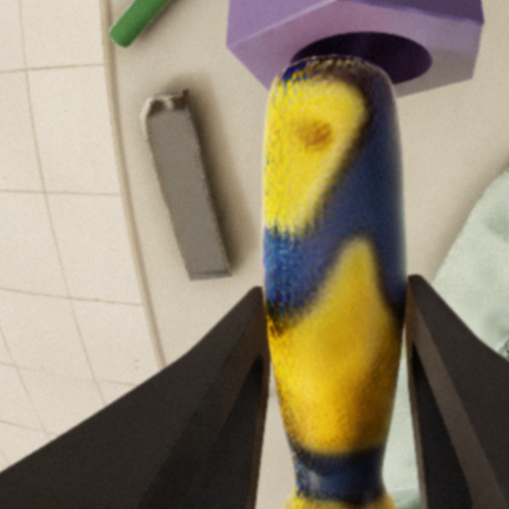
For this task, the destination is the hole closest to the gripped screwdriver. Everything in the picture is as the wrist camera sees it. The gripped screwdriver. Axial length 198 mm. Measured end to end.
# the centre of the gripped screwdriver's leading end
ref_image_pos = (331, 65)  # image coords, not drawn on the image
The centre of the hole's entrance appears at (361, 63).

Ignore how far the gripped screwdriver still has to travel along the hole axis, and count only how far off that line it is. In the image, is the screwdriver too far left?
Yes
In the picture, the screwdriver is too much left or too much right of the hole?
Too much left
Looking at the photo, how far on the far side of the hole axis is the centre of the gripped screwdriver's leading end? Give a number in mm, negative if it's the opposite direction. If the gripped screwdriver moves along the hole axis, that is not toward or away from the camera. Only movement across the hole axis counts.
-2.3
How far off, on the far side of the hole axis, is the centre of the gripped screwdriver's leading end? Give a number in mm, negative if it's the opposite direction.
-2.3
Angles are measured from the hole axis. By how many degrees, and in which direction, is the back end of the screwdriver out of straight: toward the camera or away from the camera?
4°, away from the camera
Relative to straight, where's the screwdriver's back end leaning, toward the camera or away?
It's leaning away from the camera.
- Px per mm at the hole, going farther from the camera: 1.7
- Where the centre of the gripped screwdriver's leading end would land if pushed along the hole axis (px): (331, 60)
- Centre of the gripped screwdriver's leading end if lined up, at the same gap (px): (361, 69)
